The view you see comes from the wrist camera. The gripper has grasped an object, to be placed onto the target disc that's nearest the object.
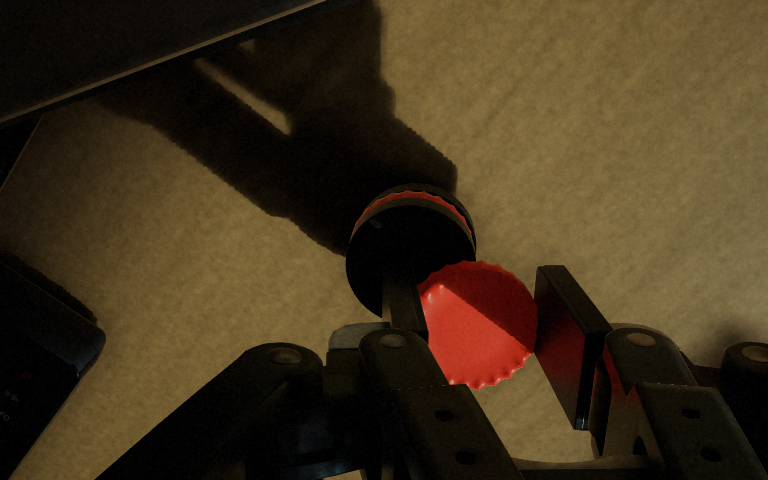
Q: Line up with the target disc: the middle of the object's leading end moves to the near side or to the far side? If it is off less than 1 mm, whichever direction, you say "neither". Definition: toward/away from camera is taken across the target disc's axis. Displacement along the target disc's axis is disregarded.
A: Near side

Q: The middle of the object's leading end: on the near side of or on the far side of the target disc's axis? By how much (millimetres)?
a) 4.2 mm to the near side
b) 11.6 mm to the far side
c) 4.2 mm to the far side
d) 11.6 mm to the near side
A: b

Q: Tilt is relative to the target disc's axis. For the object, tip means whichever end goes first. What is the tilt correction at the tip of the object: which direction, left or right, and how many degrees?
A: Right, 8°

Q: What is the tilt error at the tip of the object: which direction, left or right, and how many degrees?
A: Left, 8°

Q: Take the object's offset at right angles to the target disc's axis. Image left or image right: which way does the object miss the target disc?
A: Image right

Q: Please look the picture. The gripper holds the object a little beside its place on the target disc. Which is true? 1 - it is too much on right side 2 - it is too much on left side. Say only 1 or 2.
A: 1

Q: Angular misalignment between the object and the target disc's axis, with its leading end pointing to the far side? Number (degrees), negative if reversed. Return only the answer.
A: 2
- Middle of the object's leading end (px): [468, 320]
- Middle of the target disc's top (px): [410, 267]
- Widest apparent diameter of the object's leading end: 132 px
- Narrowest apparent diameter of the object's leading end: 117 px
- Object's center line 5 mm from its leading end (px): [472, 329]
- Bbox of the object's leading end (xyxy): [403, 259, 534, 377]
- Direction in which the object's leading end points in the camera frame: [-0.05, -0.34, 0.94]
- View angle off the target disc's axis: 24°
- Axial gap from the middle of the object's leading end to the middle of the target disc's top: 4.2 mm
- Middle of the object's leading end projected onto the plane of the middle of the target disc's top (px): [468, 312]
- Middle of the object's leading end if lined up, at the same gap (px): [409, 275]
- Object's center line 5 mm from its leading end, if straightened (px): [469, 330]
